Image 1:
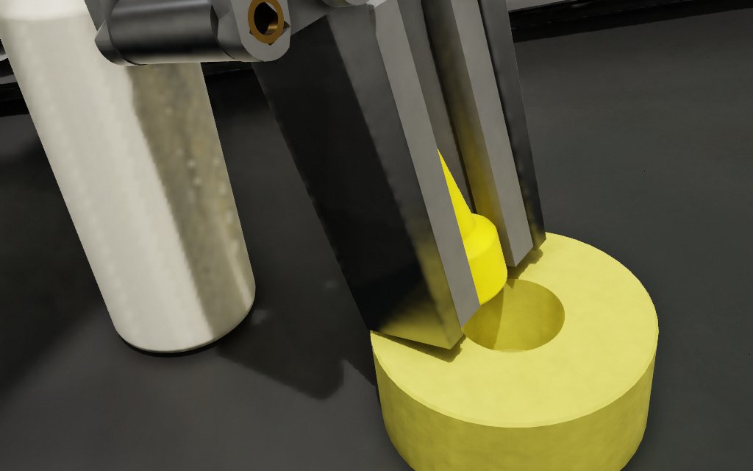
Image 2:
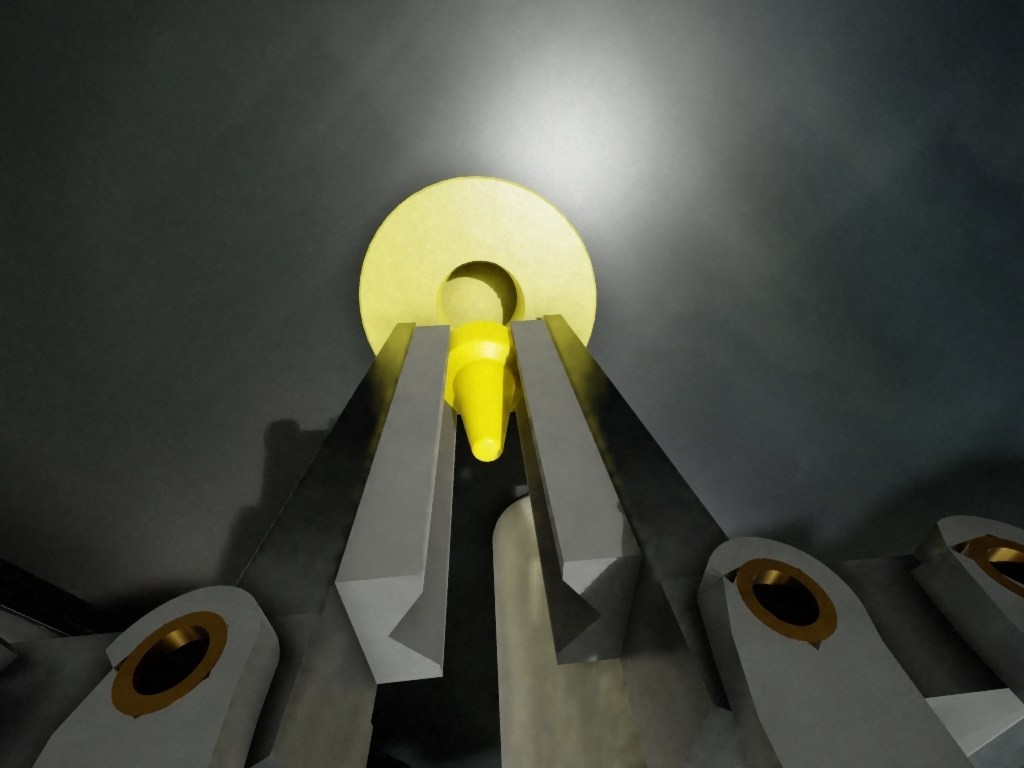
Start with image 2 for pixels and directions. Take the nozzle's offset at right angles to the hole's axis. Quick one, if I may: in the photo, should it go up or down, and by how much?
Up, 11.8 mm

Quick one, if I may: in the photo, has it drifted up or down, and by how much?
Down, 11.8 mm

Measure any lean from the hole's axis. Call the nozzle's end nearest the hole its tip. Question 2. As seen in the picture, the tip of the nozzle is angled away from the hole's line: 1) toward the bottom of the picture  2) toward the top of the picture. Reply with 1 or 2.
2

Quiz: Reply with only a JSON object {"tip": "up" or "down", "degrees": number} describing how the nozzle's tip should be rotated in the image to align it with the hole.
{"tip": "down", "degrees": 13}
